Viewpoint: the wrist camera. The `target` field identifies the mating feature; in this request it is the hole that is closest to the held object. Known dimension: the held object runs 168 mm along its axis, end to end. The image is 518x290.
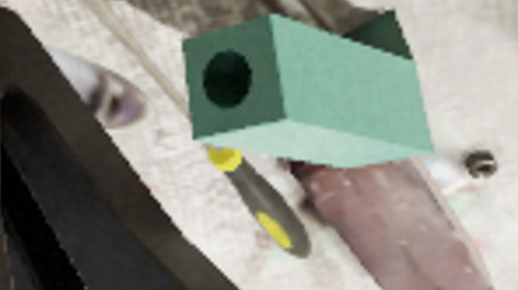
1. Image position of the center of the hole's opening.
x=226, y=79
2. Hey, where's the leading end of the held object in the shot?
x=145, y=112
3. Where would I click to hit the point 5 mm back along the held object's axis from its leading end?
x=121, y=105
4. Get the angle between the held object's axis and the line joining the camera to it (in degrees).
46°
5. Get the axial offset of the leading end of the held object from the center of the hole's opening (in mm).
35 mm
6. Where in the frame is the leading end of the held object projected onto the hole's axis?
x=97, y=46
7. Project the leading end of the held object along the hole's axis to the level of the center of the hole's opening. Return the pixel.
x=276, y=138
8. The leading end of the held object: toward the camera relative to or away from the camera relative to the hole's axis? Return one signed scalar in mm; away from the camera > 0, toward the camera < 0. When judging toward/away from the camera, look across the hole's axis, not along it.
-12
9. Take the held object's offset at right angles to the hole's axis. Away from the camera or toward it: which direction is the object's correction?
Away from the camera.
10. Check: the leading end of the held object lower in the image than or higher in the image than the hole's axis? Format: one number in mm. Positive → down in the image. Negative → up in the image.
8
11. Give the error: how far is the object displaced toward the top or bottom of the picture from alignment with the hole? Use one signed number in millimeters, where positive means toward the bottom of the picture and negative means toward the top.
+8 mm
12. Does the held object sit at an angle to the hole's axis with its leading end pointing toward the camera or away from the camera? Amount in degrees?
Toward, 6°
